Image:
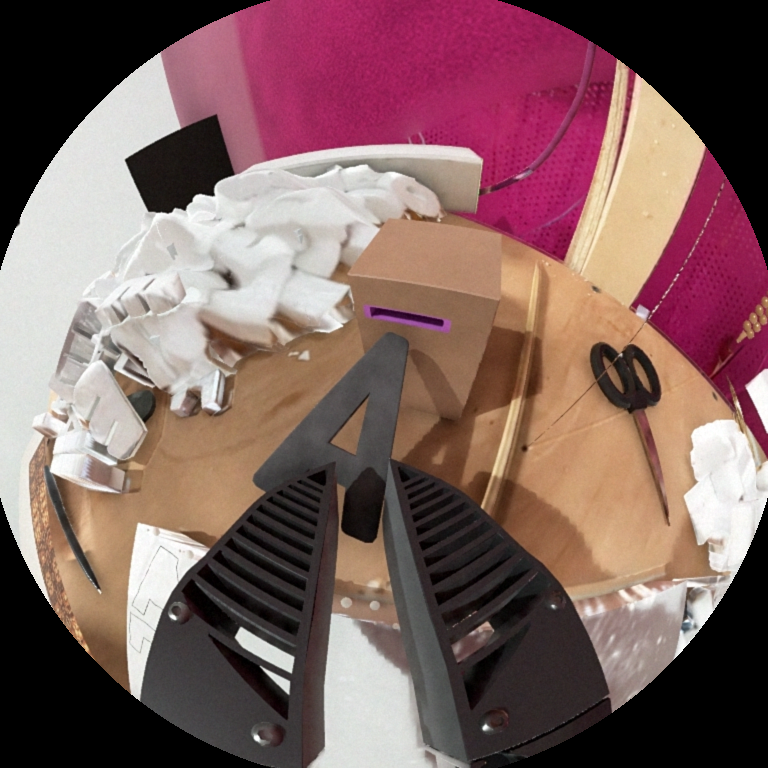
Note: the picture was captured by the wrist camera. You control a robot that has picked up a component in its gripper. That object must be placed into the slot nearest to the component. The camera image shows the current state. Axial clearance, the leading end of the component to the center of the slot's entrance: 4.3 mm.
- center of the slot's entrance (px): (405, 318)
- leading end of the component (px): (398, 337)
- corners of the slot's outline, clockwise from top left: (369, 306), (444, 319), (442, 330), (371, 317)
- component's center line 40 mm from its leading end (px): (338, 457)
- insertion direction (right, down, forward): [0.31, -0.82, 0.48]
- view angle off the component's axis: 65°
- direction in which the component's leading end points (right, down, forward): [0.43, -0.87, 0.26]
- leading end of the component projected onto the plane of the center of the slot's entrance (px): (402, 327)

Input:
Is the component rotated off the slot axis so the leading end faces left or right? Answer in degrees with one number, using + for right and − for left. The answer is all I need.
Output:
5

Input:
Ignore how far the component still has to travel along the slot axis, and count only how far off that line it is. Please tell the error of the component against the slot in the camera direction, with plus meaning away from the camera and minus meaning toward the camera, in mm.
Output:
+4.7 mm

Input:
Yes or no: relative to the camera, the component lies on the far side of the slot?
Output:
Yes

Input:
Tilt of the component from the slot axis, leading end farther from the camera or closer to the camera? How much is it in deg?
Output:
closer, 14°

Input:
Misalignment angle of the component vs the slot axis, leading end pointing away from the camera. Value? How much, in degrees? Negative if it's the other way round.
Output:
-14

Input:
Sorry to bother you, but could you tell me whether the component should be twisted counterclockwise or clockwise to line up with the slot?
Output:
Counterclockwise

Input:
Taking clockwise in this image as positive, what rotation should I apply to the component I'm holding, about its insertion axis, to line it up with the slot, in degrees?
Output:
-15°
